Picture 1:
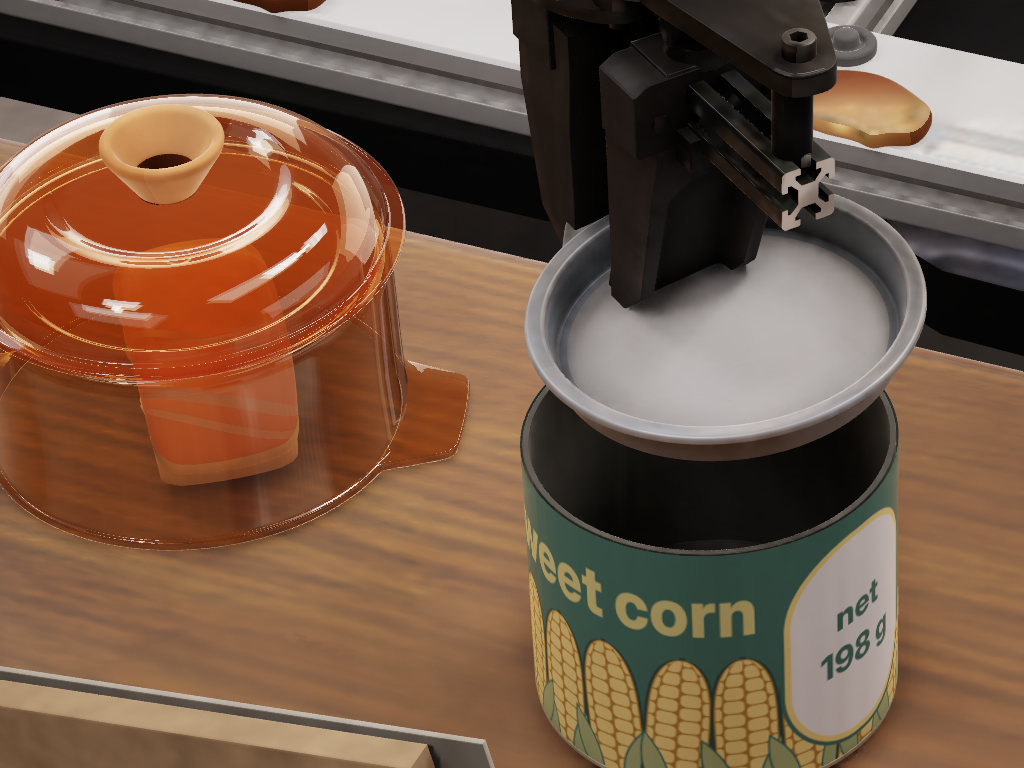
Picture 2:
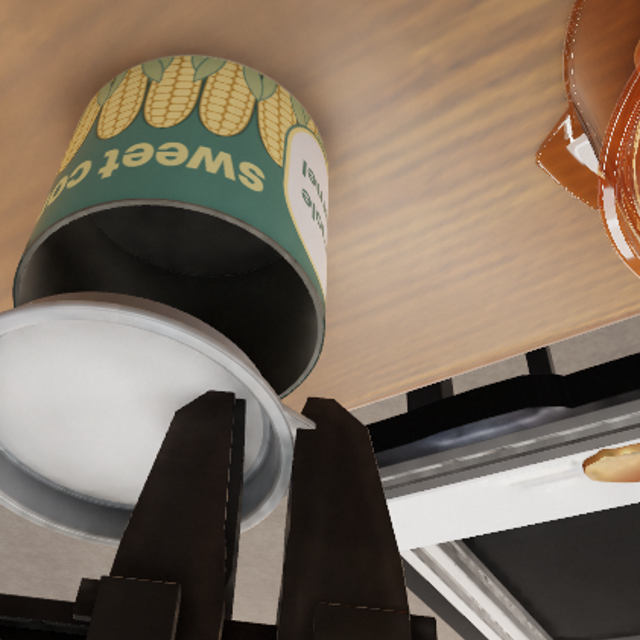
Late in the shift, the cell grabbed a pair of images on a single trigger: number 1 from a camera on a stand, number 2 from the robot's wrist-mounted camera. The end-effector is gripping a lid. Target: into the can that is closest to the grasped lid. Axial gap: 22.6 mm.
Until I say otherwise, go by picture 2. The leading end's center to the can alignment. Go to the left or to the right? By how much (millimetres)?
5 mm right
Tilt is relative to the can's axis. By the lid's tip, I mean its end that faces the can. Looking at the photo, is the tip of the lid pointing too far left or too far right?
It's pointing too far right.
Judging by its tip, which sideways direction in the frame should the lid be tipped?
Left
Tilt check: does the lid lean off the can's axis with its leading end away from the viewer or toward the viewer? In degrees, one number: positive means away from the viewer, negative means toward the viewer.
5
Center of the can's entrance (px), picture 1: [709, 435]
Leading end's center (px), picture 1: [728, 343]
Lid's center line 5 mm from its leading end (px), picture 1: [726, 320]
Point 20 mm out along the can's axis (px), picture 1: [706, 341]
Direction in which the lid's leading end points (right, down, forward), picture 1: [0.13, 0.76, 0.64]
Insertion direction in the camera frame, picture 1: [0.05, 0.79, 0.61]
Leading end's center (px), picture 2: [121, 413]
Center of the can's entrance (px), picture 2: [168, 325]
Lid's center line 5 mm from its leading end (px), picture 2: [116, 433]
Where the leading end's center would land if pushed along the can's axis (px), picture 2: [142, 327]
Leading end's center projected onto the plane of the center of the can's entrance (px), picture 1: [731, 449]
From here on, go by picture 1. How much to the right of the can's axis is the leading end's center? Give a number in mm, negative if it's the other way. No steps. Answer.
4
